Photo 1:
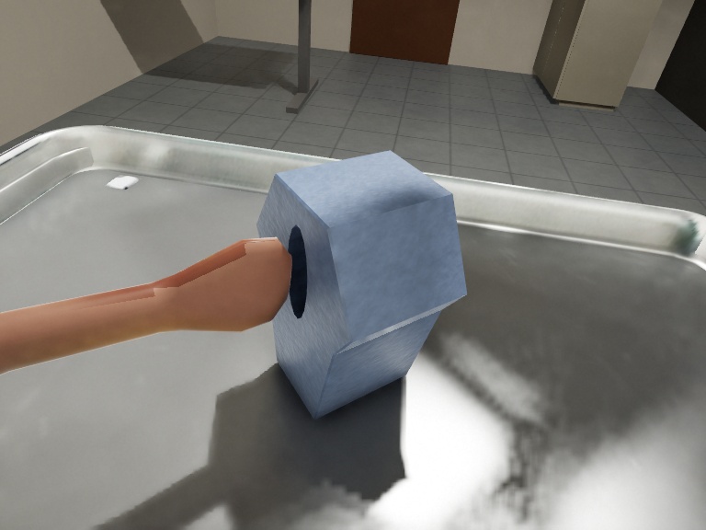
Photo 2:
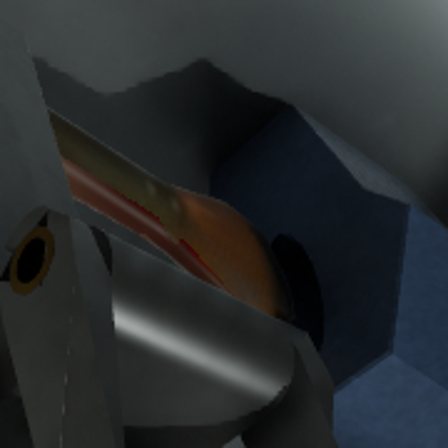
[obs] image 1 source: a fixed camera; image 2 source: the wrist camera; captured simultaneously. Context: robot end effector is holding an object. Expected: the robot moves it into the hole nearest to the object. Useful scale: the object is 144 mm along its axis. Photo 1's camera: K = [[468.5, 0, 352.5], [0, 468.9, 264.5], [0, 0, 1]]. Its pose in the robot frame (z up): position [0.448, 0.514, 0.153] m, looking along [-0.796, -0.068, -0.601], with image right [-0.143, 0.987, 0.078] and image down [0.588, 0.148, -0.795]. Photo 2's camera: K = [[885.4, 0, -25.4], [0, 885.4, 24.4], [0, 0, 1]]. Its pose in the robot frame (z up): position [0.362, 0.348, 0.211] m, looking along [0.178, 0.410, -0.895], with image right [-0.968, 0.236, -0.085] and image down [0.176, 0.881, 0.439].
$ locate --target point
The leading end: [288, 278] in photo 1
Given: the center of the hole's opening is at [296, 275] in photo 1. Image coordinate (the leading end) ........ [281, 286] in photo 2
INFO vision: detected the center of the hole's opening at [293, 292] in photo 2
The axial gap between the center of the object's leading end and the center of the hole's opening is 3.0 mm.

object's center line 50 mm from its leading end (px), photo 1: [100, 320]
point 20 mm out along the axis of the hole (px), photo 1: [232, 295]
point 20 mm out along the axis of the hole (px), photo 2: [220, 244]
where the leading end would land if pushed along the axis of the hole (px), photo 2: [292, 293]
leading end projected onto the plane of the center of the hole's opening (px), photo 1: [297, 275]
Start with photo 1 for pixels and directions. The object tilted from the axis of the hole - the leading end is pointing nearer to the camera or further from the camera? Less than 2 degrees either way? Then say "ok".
further
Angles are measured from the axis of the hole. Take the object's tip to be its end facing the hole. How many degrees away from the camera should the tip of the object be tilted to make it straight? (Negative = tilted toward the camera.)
-3°
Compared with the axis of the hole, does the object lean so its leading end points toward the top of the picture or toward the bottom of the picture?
down
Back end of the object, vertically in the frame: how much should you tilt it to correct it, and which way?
5°, down
